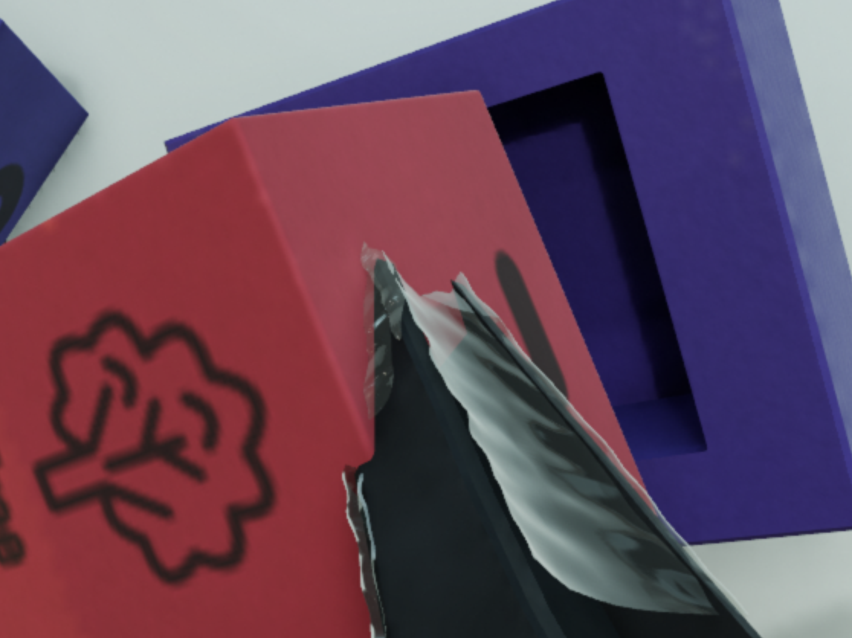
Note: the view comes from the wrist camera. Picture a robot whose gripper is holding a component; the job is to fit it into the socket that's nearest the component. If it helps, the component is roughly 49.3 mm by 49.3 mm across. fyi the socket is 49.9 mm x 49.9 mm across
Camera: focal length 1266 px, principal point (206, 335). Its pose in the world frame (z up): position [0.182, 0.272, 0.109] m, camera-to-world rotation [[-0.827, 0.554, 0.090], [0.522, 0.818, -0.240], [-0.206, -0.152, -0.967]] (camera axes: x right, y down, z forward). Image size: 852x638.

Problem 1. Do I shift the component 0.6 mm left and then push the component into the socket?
No. Tilt the component's rear end 3° down in the image, pivoting on its leading end. Twist it 8° clockwise, as seen from its rear end. Then make that move, and slide it straight in.
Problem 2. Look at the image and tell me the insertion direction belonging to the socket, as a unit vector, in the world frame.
[-0.50, -0.13, -0.86]
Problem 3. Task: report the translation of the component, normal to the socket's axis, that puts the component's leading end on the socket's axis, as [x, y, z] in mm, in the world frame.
[0.1, -0.7, 0.0]
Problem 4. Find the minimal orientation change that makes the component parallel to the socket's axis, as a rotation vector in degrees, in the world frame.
[-3, 1, 1]
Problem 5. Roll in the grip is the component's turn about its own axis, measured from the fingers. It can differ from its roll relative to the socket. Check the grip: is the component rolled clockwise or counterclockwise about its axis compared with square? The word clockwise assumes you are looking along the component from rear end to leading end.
Clockwise
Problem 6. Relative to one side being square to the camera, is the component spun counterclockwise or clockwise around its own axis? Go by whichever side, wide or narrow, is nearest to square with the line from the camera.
Clockwise
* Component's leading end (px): (374, 379)
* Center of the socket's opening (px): (473, 305)
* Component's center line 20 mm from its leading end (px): (289, 424)
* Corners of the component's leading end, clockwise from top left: (137, 257), (480, 88), (664, 528), (286, 621)
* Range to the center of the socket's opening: 17.7 cm
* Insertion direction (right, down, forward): [0.52, -0.26, 0.81]
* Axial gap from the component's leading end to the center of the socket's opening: 33.9 mm
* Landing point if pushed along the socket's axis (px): (477, 308)
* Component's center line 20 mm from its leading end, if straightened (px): (292, 435)
